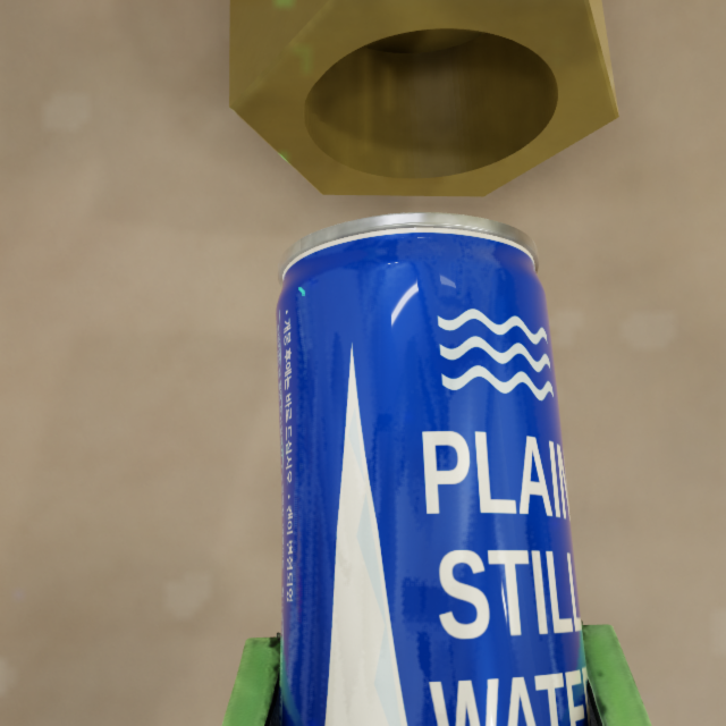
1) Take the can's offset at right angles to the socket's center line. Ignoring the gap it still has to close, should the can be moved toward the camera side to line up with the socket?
No
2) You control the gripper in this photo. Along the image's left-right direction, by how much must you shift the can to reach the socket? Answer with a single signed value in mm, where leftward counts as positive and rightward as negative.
-6.8 mm
